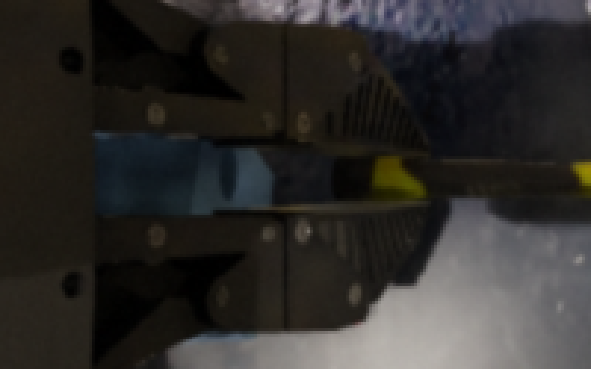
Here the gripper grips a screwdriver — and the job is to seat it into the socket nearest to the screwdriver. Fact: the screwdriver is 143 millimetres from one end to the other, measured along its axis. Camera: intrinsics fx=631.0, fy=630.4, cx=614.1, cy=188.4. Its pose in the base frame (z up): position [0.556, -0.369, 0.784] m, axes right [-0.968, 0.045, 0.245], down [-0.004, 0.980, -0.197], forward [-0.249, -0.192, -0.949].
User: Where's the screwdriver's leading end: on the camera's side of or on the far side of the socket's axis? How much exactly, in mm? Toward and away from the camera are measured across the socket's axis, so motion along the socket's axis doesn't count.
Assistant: Can't tell exactly from this view: probably between 6.0 mm to the camera's side and 5.0 mm to the far side. A closer look or another angle would help.
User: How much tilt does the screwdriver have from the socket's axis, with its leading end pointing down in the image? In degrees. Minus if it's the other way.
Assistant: 0
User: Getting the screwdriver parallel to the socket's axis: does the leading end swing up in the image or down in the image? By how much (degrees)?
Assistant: 0 deg
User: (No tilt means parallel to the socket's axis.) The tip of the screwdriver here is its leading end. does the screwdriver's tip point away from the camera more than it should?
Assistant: yes
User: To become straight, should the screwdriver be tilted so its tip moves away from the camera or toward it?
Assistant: It should be tilted so its tip moves toward the camera.
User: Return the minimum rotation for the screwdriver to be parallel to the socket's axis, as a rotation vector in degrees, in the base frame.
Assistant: [0, -6, 1]
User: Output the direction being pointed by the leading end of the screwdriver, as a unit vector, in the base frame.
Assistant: [0.99, -0.03, -0.11]
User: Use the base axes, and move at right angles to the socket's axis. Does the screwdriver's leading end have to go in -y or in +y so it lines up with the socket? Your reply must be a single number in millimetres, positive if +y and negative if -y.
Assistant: -2.5
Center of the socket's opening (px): (228, 172)
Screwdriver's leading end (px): (338, 178)
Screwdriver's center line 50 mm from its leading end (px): (497, 180)
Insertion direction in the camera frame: [-0.97, 0.00, -0.25]
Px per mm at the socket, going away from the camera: 1.1
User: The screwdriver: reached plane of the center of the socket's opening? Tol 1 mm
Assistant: No
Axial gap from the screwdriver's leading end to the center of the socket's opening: 32.2 mm
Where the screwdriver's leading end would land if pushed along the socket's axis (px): (224, 178)
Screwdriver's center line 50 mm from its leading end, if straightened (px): (497, 180)
